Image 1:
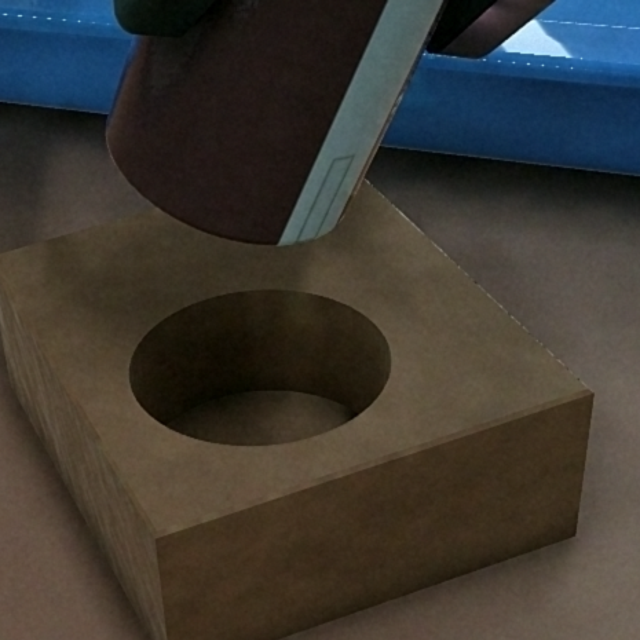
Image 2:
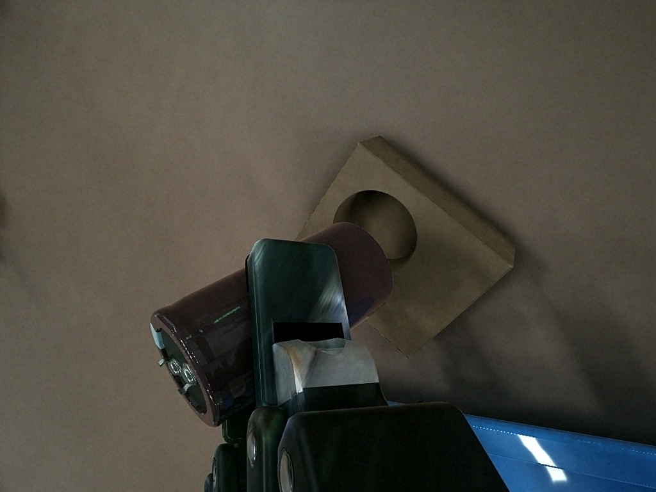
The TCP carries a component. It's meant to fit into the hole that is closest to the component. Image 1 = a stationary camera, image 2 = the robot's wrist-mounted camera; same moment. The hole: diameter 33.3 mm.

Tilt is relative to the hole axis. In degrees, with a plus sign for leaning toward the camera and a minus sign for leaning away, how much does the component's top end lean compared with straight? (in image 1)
+5°
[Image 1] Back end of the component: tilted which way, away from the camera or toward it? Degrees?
Toward the camera, 5°
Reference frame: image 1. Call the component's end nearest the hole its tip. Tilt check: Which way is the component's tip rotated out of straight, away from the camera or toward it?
The tip is rotated 5° away from the camera.
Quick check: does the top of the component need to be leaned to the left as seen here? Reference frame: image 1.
Yes.
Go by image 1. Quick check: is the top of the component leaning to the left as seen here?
No.
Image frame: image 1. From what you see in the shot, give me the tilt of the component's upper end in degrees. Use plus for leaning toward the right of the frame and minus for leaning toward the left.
22°
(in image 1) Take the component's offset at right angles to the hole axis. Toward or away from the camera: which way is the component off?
Away from the camera
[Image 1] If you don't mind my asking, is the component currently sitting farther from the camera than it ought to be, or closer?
farther
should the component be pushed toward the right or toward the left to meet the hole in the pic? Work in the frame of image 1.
toward the right
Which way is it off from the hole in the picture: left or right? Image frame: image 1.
Left
